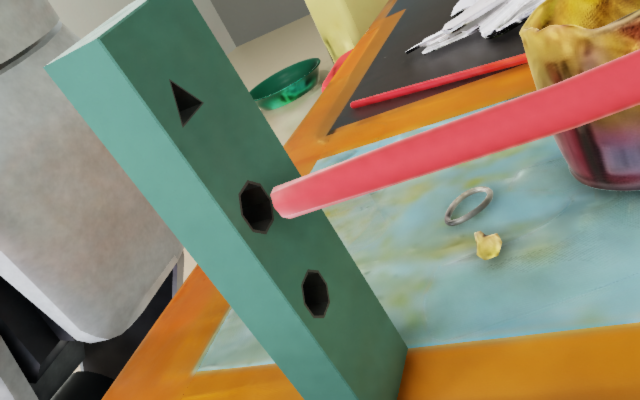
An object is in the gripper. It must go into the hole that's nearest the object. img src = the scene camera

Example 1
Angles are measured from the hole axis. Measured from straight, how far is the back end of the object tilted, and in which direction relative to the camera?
3°, toward the camera
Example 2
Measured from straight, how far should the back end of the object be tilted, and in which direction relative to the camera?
3°, away from the camera
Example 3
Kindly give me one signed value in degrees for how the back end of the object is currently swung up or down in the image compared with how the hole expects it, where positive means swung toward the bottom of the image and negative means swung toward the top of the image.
-5°
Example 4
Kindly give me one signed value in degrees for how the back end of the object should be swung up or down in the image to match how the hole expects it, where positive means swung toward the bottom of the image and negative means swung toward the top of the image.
+5°
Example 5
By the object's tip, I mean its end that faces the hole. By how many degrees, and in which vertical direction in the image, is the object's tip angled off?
5° down
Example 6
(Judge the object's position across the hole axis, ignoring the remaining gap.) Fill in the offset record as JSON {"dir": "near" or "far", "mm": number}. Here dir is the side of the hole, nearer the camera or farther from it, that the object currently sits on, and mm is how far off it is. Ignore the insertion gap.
{"dir": "near", "mm": 1.4}
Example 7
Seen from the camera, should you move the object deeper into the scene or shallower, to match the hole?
Deeper
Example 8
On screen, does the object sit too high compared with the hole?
No
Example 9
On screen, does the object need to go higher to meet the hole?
Yes
